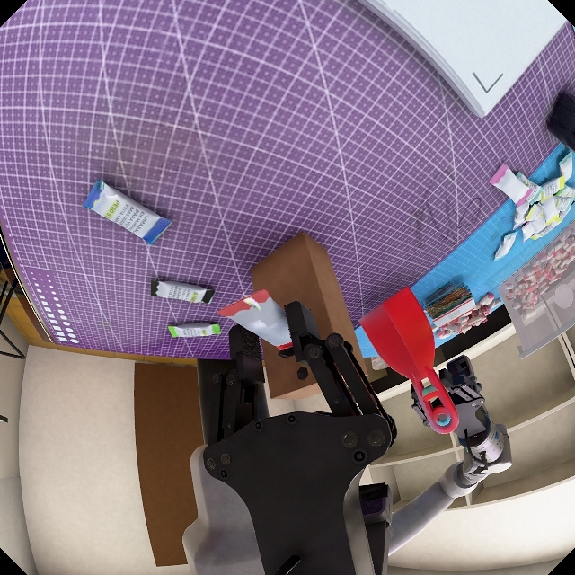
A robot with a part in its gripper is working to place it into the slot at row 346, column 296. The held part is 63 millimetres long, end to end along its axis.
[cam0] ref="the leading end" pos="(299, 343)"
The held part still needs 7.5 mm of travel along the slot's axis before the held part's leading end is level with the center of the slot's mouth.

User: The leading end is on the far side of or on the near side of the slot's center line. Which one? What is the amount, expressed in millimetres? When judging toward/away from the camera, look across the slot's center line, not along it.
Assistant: 7.3 mm to the near side
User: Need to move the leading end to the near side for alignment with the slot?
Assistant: no
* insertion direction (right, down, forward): [0.64, 0.32, 0.70]
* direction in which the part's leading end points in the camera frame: [0.47, 0.47, 0.75]
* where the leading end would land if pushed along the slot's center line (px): (306, 345)
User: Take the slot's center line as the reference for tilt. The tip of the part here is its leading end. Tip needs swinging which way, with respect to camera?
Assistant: Toward the camera.
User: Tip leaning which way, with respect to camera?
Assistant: Away from the camera.
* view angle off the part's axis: 32.1°
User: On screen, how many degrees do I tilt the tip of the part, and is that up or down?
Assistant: 10.4°, up
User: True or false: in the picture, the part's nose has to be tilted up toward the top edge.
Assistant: True
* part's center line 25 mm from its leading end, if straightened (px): (272, 336)
